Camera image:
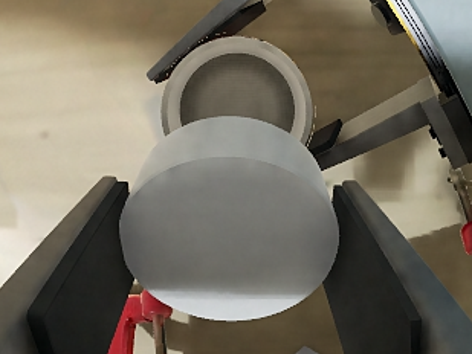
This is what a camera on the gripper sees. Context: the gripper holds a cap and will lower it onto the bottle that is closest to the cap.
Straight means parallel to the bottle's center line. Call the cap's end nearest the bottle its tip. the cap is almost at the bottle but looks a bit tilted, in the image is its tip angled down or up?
its tip is angled up.
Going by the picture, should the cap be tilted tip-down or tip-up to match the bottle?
tip-down
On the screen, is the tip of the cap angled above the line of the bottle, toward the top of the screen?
Yes
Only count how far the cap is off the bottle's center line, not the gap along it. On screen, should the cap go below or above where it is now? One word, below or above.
above
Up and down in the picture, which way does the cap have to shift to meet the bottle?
Up
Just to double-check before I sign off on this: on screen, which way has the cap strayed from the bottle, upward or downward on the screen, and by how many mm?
Downward, 25 mm
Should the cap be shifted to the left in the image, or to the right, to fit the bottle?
It should be shifted to the right.
